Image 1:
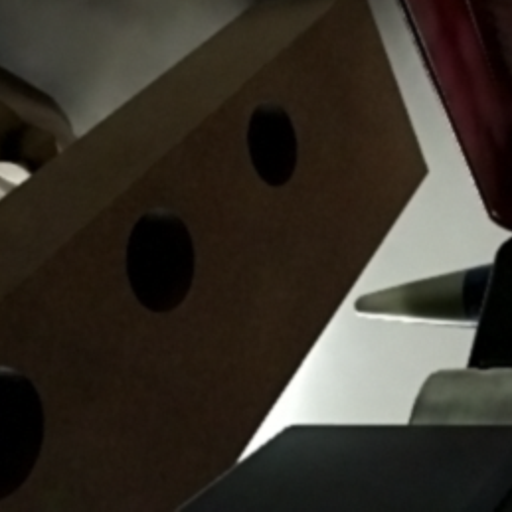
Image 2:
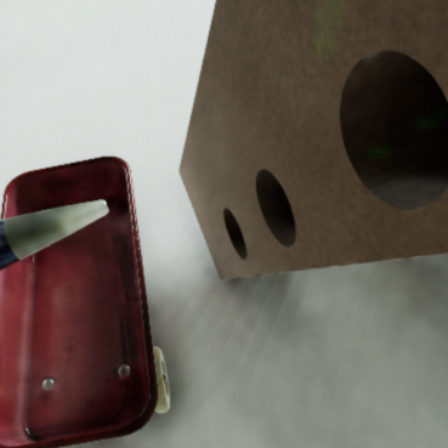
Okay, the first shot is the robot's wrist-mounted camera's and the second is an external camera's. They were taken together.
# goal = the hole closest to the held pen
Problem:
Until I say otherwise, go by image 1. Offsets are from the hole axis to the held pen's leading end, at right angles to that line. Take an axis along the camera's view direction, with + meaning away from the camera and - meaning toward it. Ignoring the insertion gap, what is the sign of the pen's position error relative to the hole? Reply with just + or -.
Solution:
+
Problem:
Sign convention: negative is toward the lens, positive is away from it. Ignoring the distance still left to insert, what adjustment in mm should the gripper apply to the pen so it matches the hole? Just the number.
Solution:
-7.7
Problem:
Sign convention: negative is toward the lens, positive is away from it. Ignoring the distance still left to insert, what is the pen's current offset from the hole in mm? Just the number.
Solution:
7.7
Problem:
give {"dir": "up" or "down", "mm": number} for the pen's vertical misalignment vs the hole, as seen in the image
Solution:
{"dir": "down", "mm": 9.4}
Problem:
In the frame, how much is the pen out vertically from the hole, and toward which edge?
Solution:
9.4 mm, toward the bottom edge
